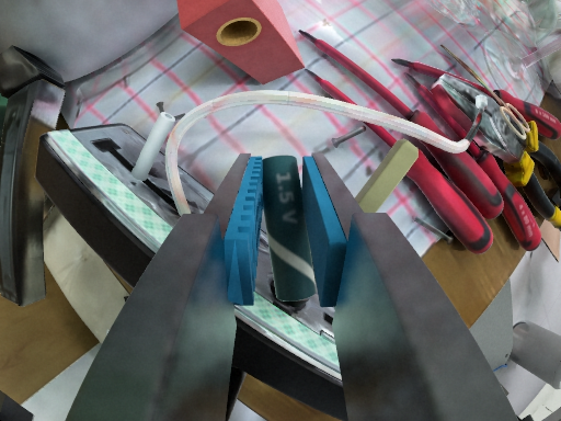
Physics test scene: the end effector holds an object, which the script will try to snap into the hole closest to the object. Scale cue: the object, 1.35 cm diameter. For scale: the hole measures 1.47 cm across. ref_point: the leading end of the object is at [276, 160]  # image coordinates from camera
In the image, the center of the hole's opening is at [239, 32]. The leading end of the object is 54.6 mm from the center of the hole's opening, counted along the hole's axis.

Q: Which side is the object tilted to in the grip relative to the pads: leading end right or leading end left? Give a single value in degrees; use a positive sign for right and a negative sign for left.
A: -7.9
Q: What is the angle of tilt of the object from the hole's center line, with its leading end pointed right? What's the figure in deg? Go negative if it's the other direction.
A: 7.0
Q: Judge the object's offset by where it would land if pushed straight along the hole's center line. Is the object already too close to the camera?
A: No
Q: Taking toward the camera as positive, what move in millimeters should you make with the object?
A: 1.7 mm
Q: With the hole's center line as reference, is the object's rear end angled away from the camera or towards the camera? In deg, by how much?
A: 5.1° towards
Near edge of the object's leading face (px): [275, 154]
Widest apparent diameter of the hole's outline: 38 px
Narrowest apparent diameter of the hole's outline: 22 px
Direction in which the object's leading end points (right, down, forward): [-0.14, -0.99, 0.07]
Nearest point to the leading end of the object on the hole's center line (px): [275, 159]
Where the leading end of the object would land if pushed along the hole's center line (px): [240, 34]
